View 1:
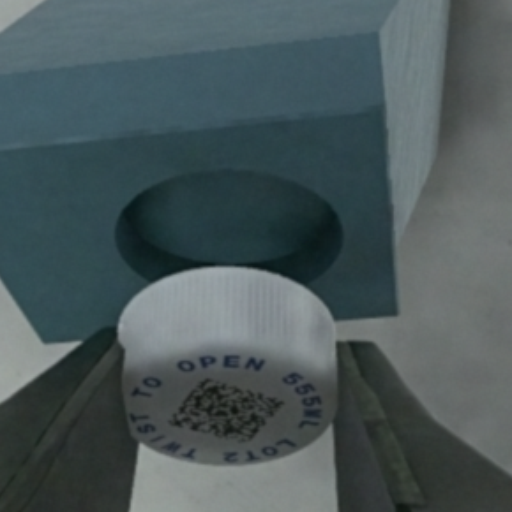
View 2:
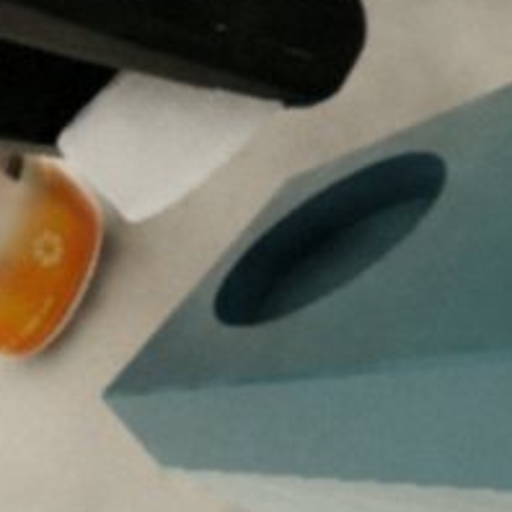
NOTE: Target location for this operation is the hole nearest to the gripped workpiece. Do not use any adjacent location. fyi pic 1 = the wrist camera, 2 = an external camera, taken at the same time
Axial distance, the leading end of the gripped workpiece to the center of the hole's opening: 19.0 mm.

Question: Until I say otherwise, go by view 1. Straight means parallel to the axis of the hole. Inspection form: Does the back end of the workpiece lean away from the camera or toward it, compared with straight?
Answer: The back end leans 8° toward the camera.
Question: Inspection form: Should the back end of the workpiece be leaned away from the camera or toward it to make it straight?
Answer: The back end should be leaned 8° away from the camera.
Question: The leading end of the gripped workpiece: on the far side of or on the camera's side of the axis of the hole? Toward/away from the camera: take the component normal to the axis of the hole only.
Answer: Camera's side
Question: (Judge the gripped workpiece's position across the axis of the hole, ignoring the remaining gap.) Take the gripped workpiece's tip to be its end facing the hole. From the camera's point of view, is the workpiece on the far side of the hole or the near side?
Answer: The near side
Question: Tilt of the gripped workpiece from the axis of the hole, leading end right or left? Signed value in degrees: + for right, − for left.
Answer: 0
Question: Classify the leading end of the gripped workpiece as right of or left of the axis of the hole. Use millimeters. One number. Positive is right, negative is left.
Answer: -0.1
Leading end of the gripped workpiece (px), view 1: (227, 337)
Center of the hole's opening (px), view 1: (229, 241)
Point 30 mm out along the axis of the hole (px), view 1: (226, 420)
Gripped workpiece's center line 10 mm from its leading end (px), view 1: (225, 396)
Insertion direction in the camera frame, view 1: [0.00, -0.84, 0.54]
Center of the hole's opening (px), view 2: (322, 233)
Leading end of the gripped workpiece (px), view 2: (217, 131)
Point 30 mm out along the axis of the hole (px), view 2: (182, 40)
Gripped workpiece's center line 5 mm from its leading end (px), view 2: (189, 100)
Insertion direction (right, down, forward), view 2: [0.59, 0.78, 0.20]
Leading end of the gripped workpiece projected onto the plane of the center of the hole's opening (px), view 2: (305, 252)
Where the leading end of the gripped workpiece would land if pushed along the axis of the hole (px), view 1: (228, 226)
